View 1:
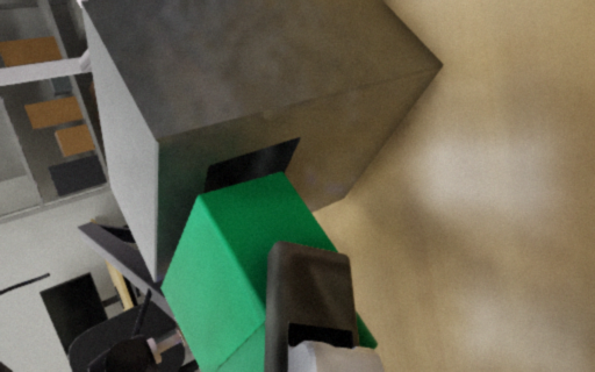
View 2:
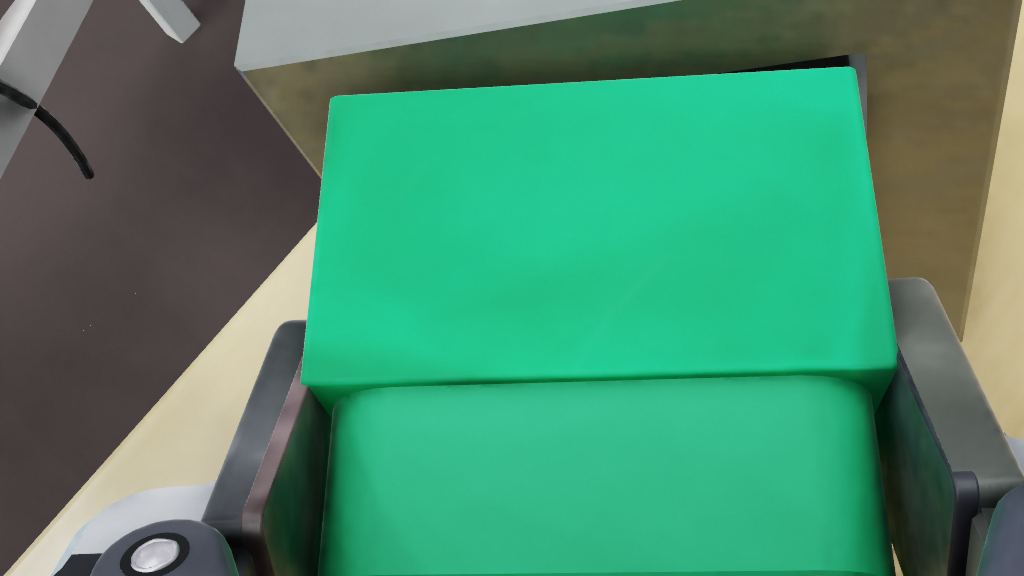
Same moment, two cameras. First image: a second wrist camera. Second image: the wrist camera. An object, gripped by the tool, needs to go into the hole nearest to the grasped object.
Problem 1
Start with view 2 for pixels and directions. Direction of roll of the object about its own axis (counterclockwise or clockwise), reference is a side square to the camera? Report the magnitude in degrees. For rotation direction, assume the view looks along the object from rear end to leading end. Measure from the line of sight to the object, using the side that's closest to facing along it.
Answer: 2° counterclockwise
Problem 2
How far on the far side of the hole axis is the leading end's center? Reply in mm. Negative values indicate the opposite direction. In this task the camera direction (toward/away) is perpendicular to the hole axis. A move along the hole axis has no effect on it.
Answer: -11.7
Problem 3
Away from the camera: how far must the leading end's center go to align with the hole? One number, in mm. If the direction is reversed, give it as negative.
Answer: 11.7
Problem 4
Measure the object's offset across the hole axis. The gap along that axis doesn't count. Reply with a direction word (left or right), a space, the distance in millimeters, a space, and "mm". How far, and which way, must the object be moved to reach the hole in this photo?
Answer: right 5.2 mm
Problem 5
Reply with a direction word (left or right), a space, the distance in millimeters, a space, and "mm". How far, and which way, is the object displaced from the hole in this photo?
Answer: left 5.2 mm
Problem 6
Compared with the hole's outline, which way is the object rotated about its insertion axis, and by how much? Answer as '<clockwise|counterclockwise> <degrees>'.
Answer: clockwise 9
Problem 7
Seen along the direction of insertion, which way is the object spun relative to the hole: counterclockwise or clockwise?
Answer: It's spun clockwise.
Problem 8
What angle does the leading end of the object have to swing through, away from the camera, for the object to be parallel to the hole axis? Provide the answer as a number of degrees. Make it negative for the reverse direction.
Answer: 1
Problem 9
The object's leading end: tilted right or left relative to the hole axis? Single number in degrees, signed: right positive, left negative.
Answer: -1
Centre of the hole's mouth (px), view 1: (239, 203)
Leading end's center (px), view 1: (216, 234)
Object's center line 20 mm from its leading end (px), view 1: (244, 283)
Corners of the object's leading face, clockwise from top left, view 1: (197, 195), (283, 170), (228, 259), (160, 288)
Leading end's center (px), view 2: (592, 152)
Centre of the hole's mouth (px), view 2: (630, 158)
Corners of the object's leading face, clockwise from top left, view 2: (328, 95), (857, 65), (822, 202), (382, 222)
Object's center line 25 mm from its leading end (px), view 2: (596, 326)
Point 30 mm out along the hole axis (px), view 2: (635, 350)
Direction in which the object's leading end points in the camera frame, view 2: [0.01, -0.89, 0.45]
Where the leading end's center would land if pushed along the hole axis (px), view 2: (592, 110)
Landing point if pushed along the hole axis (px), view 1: (208, 219)
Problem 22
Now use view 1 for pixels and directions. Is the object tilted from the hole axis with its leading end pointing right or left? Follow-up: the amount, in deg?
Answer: 1° left
